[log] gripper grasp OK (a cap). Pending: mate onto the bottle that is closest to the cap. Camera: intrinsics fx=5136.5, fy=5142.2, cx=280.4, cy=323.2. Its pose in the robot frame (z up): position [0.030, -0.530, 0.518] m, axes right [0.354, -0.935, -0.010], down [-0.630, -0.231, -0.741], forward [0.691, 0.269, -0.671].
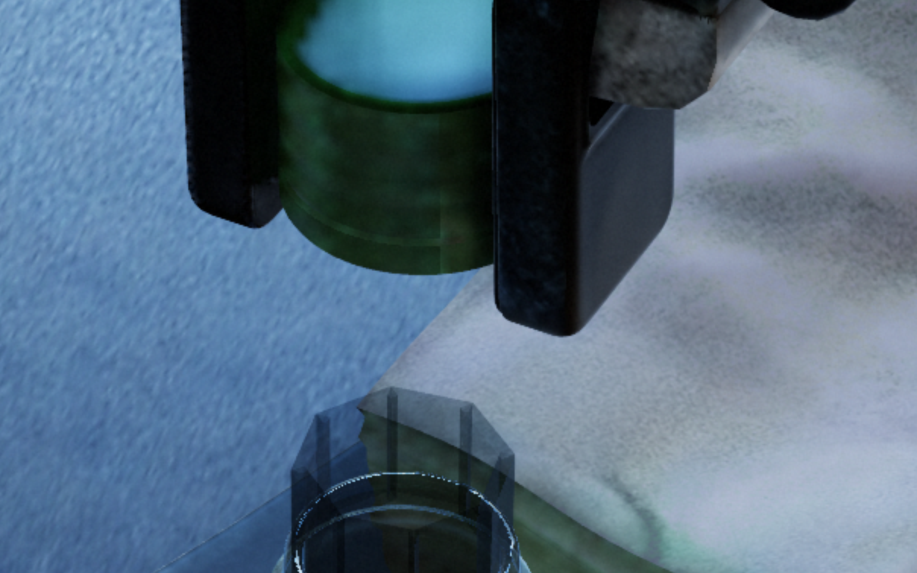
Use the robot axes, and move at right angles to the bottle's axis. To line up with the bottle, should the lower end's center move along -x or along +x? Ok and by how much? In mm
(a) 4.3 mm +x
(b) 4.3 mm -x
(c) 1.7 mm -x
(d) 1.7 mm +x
b

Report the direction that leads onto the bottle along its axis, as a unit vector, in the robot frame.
[0.00, 0.00, -1.00]

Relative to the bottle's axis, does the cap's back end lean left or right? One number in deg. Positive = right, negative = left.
-1

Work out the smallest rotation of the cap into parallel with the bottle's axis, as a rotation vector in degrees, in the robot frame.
[2, -3, 0]

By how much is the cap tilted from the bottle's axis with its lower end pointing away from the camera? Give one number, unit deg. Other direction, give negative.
-4

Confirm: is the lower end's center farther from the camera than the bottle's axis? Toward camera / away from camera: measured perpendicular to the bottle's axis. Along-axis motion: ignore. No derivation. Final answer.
Yes

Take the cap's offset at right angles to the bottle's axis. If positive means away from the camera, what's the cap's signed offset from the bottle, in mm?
+4.0 mm

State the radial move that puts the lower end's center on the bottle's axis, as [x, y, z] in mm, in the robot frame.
[-4.3, 0.2, 0.0]
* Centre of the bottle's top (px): (403, 462)
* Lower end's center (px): (424, 188)
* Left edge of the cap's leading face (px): (279, 188)
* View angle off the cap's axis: 53 degrees
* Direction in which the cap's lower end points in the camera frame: [0.03, 0.78, 0.62]
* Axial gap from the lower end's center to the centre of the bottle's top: 29.7 mm
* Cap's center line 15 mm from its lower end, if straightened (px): (425, 56)
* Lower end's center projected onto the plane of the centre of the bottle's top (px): (421, 432)
